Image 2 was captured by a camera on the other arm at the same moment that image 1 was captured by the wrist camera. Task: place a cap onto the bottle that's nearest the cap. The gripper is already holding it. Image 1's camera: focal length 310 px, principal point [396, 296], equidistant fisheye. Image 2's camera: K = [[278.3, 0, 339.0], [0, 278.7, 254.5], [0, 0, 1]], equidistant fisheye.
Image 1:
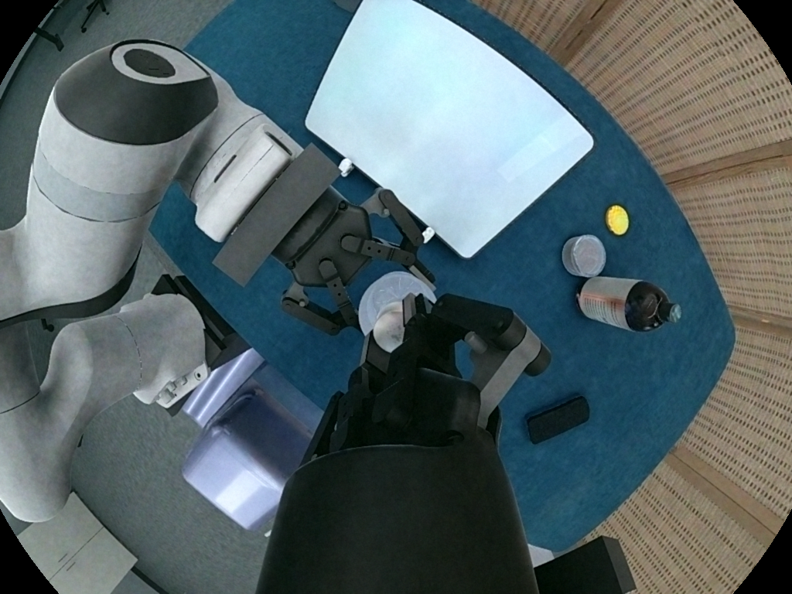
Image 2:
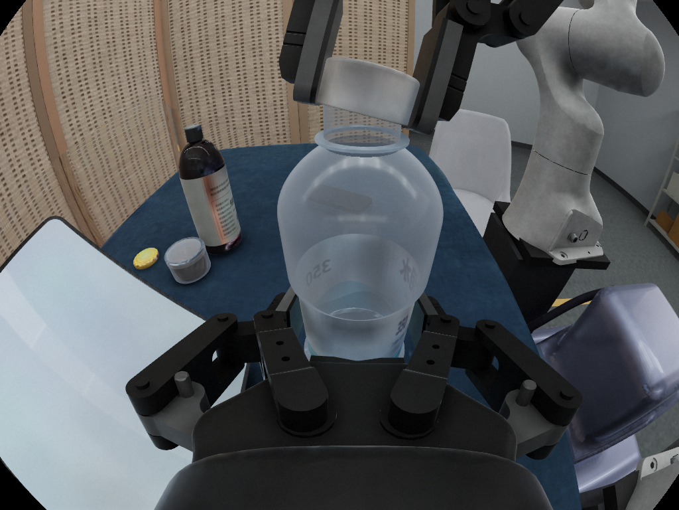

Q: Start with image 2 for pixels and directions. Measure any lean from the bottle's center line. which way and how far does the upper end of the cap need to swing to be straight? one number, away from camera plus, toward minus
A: -8°
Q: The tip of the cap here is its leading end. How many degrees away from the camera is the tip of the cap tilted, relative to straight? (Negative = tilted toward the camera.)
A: -8°
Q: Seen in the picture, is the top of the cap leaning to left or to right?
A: right
